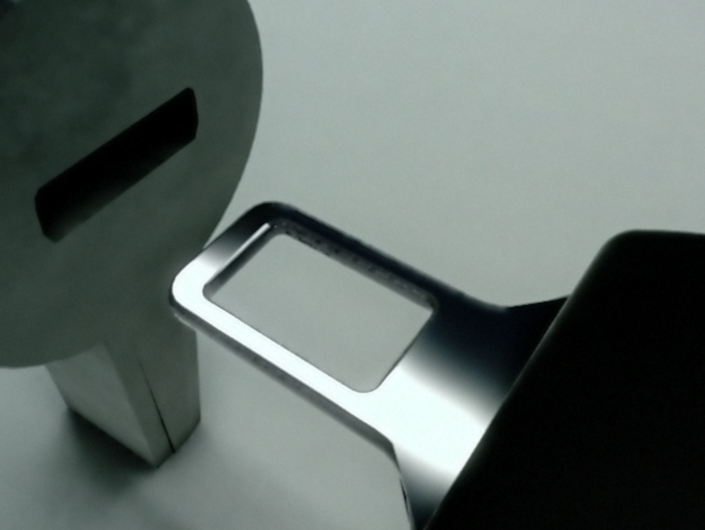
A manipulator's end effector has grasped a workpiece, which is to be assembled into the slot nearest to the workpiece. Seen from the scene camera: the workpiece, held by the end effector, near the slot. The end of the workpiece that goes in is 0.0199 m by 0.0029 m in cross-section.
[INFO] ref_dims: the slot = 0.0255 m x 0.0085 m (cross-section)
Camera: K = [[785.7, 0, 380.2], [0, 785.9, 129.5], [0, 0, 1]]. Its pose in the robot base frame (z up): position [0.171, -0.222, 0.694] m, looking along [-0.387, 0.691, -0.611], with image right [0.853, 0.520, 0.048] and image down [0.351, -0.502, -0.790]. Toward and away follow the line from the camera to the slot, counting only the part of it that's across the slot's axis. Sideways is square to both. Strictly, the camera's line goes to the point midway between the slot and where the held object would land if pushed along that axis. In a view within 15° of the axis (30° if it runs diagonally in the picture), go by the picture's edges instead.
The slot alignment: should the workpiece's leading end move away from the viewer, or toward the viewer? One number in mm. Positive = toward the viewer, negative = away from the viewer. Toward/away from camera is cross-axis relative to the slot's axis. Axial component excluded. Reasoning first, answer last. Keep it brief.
Leading end at (214, 245), slot at (125, 161)
Gap along the axis ≈ 12.6 mm
Pushed straight in, it lands at (138, 205)
Its miss has a component of 33.6 px away from the viewer
Scale that way ≈ 4.94 px/mm
Offset = 33.6 / 4.94 = 6.8 mm
Final answer: 6.8

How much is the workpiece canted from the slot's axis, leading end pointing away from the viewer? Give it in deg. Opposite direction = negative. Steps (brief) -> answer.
If it were straight, the workpiece would be seen about 60° from end-on
It's seen about 56° from end-on
Its rear end leans 60 - 56 = 4° toward the viewer, so its leading end points away from the viewer
Final answer: 4

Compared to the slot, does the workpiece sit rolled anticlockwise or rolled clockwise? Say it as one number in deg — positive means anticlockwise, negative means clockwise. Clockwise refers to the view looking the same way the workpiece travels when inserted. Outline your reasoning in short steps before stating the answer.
Across its leading end, its midline runs from (160, 294) to (262, 201)
Matched to the slot, that would run from (159, 290) to (262, 205)
So it's rolled about 5° anticlockwise
Final answer: 5

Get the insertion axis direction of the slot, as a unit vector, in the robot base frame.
[-1.00, 0.00, 0.00]

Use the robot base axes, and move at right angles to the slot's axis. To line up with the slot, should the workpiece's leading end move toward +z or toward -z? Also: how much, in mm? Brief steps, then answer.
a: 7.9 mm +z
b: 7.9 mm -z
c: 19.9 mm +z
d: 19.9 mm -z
Move toward the bottom of the picture ≈ -4.1 mm, along [0.00, -0.81, -0.59]
Move away from the viewer ≈ -6.8 mm, along [0.00, 0.59, -0.81]
z: -4.1 × -0.59 + -6.8 × -0.81 = 7.9 mm
Final answer: a

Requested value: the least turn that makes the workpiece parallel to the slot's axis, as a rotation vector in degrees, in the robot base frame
[0, 3, 4]

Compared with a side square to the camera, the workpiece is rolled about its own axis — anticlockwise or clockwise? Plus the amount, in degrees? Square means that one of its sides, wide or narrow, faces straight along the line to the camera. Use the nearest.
clockwise, 29°

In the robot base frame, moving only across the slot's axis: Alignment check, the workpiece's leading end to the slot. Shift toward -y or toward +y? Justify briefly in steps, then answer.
Move toward the bottom of the picture ≈ -4.1 mm, along [0.00, -0.81, -0.59]
Move away from the viewer ≈ -6.8 mm, along [0.00, 0.59, -0.81]
y: -4.1 × -0.81 + -6.8 × 0.59 = -0.7 mm
Final answer: -y
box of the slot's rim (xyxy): [35, 87, 197, 243]
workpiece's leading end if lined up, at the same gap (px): (204, 201)
